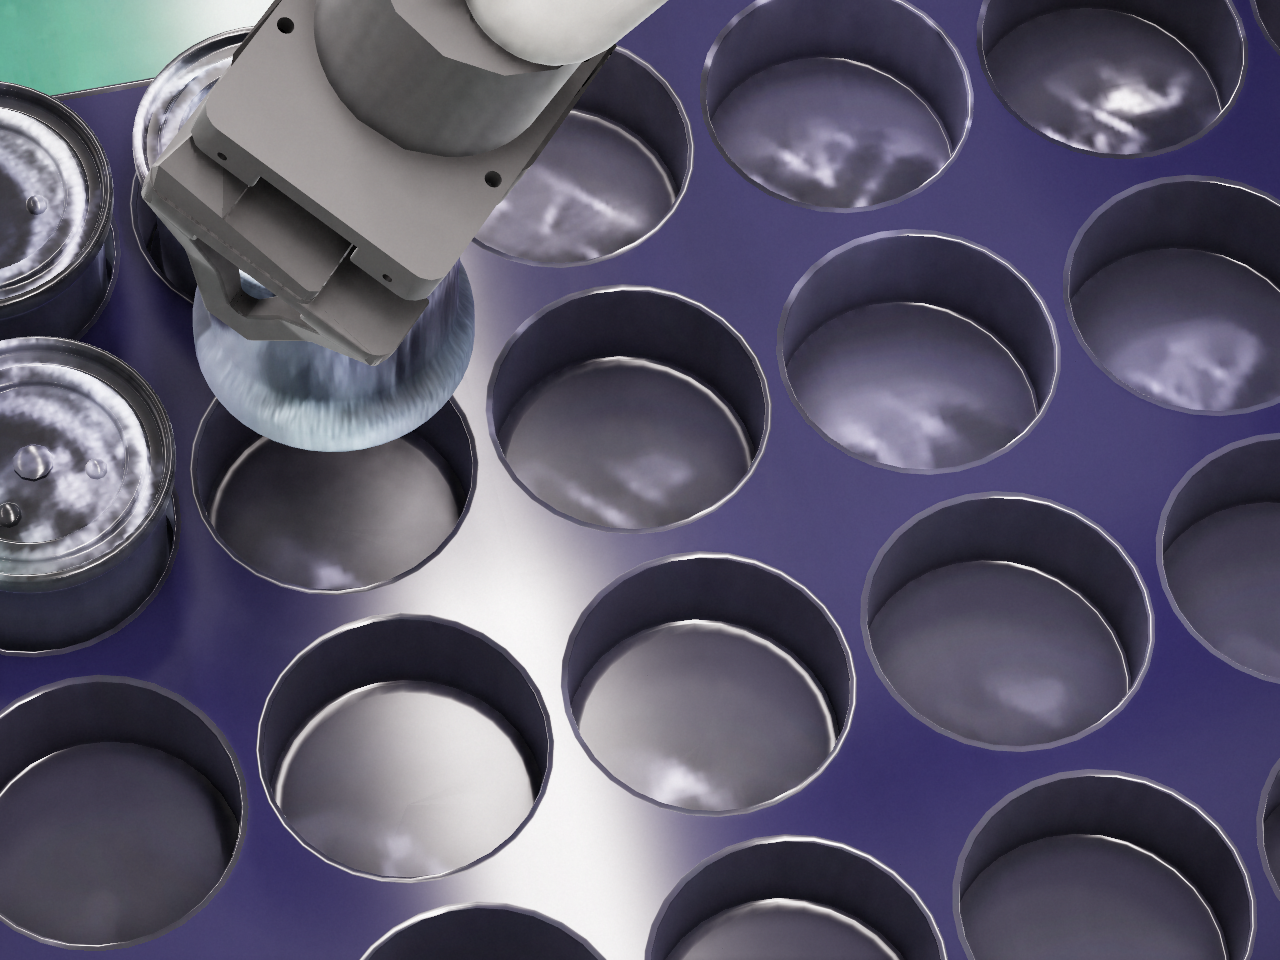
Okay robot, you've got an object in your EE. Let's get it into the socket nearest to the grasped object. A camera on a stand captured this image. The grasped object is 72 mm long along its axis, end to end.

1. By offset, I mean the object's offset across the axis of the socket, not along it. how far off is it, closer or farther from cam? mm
farther, 9.1 mm
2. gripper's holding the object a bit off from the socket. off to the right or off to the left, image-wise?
to the right
